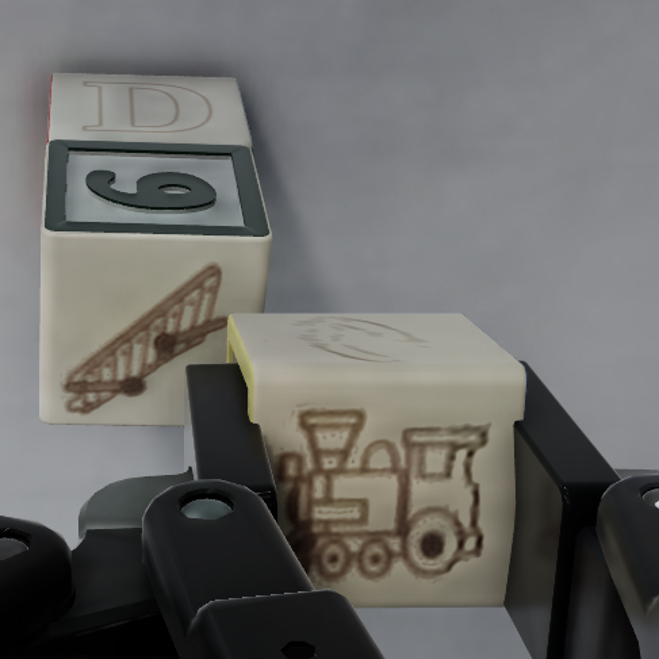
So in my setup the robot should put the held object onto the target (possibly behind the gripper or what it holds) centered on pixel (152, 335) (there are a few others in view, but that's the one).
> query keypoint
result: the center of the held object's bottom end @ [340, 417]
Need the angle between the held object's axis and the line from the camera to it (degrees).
19°
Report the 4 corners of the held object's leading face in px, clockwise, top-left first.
[227, 311], [461, 311], [448, 519], [222, 520]
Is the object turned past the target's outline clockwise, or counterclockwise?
counterclockwise
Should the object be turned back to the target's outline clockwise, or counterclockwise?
clockwise
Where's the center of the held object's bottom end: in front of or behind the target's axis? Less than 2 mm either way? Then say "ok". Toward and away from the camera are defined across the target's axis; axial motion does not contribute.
behind
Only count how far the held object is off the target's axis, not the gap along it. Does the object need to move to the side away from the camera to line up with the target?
No
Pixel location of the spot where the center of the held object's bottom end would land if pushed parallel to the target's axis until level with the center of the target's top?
[326, 366]
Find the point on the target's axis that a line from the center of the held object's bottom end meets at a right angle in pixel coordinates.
[155, 386]
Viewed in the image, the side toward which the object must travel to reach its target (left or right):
Left
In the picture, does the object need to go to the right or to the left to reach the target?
It needs to go to the left.
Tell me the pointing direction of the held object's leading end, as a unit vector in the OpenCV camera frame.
[-0.04, -0.23, 0.97]
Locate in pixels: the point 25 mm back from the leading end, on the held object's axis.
[378, 481]
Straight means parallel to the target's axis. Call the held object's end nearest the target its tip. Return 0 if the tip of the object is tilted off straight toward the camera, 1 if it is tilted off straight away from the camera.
1
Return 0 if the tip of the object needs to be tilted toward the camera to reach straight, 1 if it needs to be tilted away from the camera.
0
